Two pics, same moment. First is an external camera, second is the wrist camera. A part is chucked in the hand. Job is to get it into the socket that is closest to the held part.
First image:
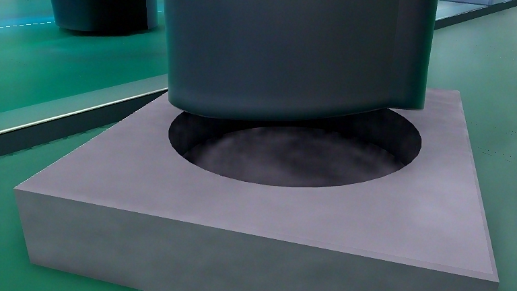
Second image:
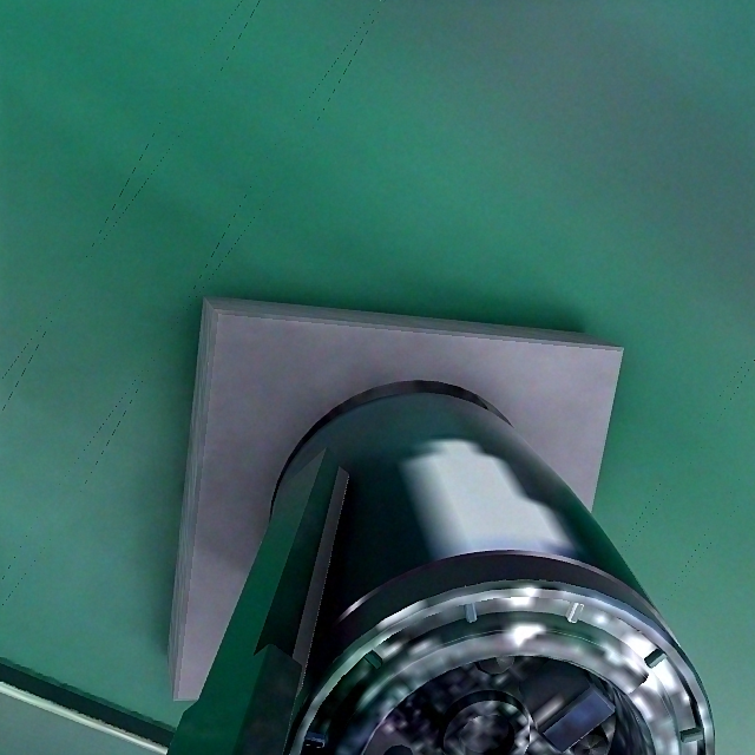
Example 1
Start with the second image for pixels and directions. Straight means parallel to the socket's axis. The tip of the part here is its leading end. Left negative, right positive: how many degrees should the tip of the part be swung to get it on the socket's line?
-11°
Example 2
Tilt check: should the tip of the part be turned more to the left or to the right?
left
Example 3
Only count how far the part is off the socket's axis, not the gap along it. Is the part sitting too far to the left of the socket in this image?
Yes
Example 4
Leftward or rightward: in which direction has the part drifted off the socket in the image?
Leftward
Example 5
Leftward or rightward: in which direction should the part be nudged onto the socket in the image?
Rightward
